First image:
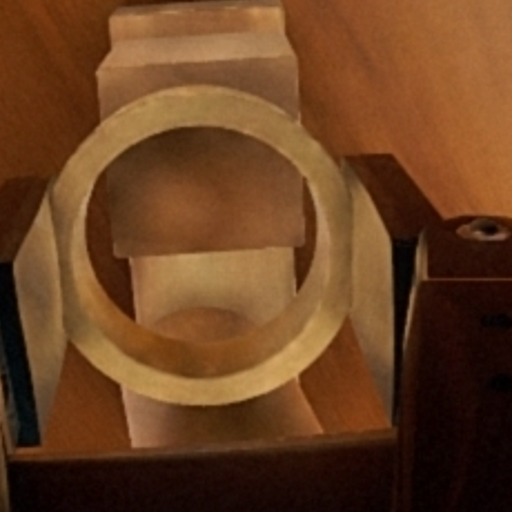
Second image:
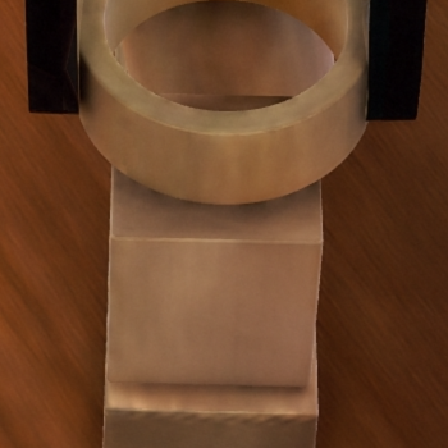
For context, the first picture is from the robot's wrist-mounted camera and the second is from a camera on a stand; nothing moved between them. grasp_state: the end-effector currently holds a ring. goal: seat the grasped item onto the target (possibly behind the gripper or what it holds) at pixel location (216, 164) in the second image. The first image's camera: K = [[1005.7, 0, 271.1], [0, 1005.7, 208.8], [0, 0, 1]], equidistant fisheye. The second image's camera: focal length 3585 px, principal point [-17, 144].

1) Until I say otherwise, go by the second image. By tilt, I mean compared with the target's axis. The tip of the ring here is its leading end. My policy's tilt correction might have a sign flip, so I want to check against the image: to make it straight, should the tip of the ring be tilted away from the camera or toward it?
The tip should be tilted toward the camera.
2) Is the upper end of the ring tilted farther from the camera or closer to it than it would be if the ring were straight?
closer
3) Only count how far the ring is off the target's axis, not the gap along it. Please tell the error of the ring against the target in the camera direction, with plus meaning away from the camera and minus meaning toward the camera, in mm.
+8.8 mm
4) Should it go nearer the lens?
Yes
